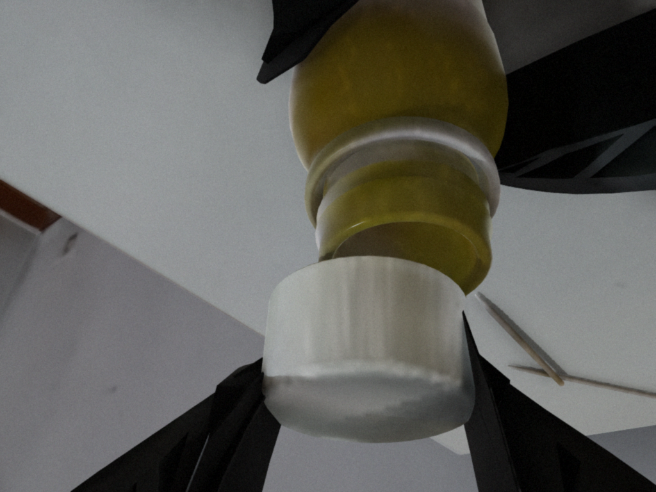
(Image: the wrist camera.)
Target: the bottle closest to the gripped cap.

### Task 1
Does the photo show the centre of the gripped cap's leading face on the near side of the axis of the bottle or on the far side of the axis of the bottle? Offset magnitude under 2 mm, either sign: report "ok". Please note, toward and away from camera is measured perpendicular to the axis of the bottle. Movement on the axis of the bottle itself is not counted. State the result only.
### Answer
far side

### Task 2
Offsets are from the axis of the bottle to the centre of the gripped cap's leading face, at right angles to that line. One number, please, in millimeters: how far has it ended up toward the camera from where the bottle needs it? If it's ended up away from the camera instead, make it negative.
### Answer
-7.0 mm

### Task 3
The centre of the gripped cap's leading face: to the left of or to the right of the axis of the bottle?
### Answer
left

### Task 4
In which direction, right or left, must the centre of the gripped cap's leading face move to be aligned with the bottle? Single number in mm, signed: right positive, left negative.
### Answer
6.6

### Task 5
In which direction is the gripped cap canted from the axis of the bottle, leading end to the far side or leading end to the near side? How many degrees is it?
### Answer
near side, 1°

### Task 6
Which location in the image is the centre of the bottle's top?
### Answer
[408, 275]

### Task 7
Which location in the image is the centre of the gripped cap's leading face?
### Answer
[366, 310]

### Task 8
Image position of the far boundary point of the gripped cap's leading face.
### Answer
[370, 353]

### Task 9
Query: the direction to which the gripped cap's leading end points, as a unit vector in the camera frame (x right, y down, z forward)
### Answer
[0.04, -0.80, 0.59]

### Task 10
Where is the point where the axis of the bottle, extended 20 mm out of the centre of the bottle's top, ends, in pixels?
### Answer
[416, 404]

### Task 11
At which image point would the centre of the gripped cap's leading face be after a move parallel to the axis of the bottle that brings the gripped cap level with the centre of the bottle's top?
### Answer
[366, 300]
